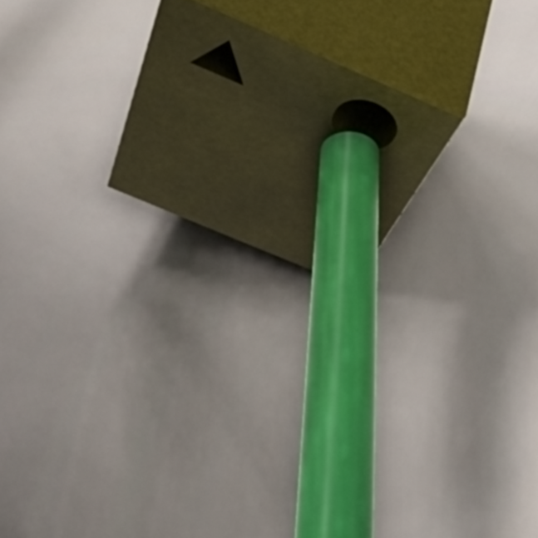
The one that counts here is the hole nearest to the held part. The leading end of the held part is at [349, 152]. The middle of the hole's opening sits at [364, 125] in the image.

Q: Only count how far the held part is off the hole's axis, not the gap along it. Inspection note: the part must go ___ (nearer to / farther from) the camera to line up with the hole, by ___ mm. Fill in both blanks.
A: Nearer to, 4.9 mm
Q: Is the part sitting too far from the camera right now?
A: Yes
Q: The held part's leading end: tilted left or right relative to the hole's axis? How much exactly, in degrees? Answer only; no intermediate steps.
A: Left, 11 degrees
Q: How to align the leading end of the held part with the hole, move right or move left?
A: Right
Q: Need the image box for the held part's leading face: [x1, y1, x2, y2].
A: [320, 131, 379, 171]
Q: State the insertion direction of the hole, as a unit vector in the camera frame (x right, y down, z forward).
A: [0.20, -0.70, 0.68]
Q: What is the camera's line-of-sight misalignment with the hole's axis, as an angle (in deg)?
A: 46 degrees
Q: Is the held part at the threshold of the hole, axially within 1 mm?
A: Yes
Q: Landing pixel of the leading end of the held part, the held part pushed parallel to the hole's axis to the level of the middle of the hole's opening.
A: [351, 147]
